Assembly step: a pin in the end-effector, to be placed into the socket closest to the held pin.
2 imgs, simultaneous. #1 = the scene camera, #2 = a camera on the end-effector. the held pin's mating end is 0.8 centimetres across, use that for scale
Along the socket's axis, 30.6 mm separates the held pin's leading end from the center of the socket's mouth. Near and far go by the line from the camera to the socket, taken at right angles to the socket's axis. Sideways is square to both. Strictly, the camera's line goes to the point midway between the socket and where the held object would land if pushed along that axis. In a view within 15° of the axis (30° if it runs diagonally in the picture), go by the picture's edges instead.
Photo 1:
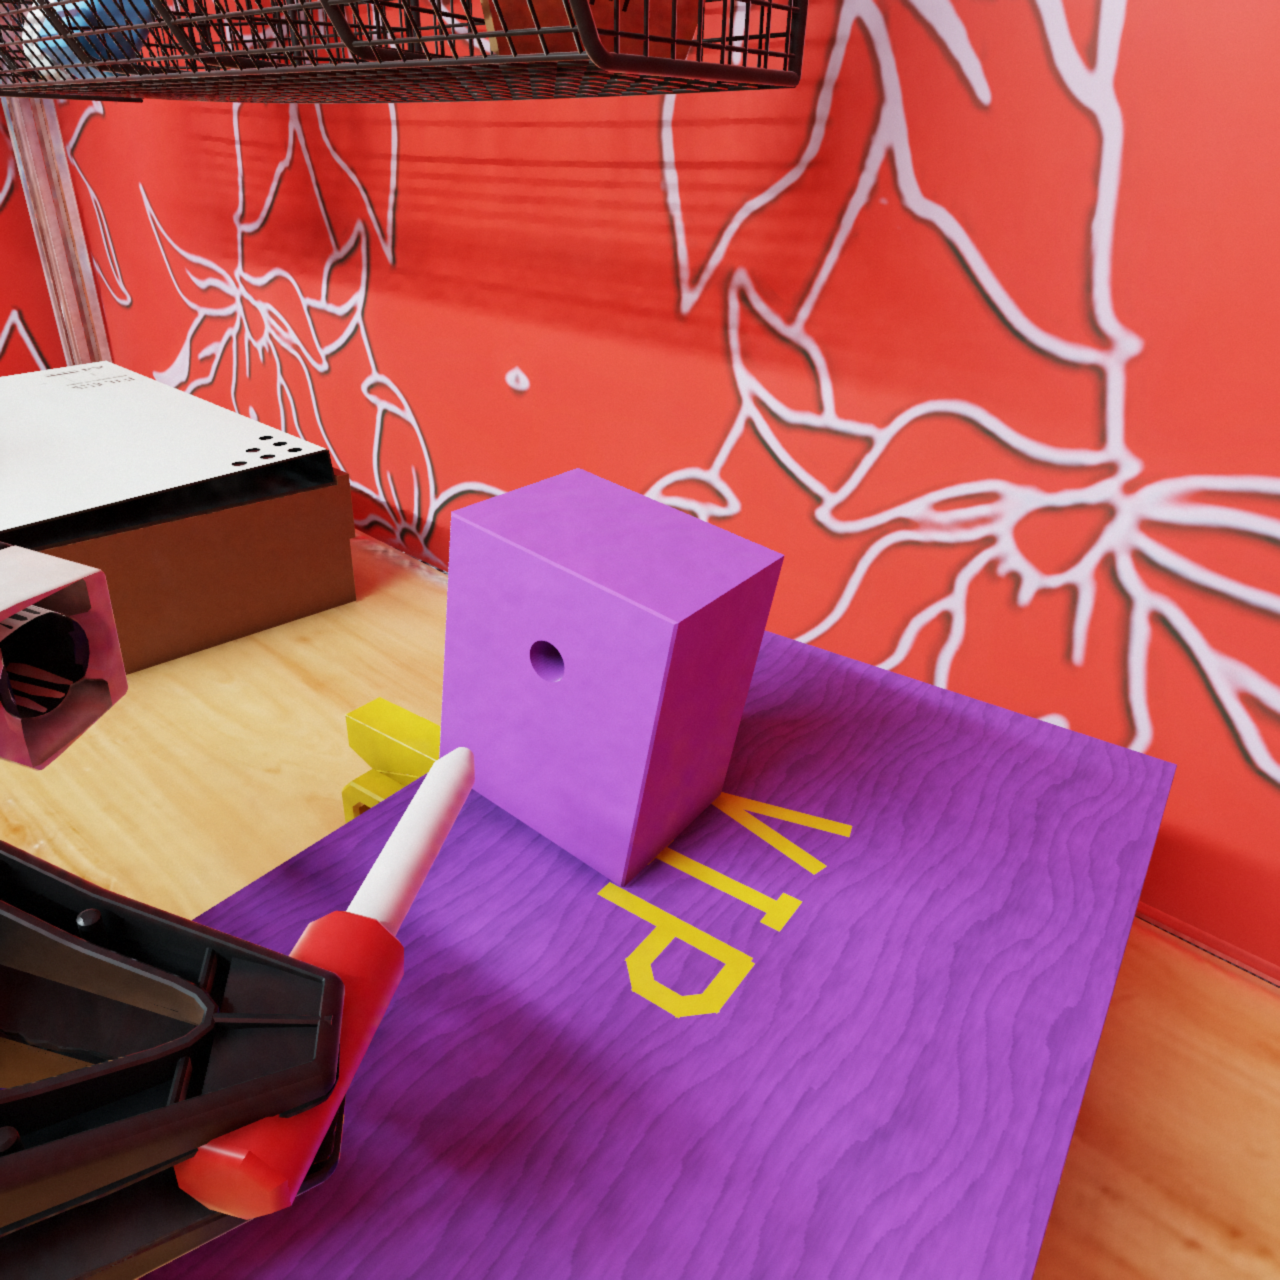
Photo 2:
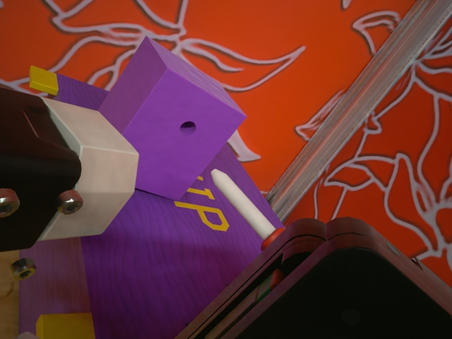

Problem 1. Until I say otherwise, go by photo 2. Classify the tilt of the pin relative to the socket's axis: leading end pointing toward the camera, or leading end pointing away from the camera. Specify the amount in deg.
toward, 23°
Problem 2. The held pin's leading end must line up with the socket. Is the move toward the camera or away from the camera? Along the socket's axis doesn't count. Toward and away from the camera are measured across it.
toward
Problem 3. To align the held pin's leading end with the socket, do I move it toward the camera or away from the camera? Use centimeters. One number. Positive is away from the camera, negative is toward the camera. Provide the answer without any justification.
-0.74
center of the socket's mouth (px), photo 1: (546, 661)
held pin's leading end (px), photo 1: (464, 754)
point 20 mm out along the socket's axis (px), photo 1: (480, 700)
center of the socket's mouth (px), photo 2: (187, 128)
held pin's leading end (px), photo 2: (213, 171)
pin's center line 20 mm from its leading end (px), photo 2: (238, 199)
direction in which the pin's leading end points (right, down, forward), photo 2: [-0.63, -0.70, 0.34]
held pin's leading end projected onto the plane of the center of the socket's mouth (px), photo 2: (193, 137)
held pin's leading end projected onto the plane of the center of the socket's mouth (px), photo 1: (569, 688)
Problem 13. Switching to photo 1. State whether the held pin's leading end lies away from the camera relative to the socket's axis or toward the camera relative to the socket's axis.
toward
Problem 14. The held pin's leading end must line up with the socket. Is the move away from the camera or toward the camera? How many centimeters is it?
away, 0.18 cm
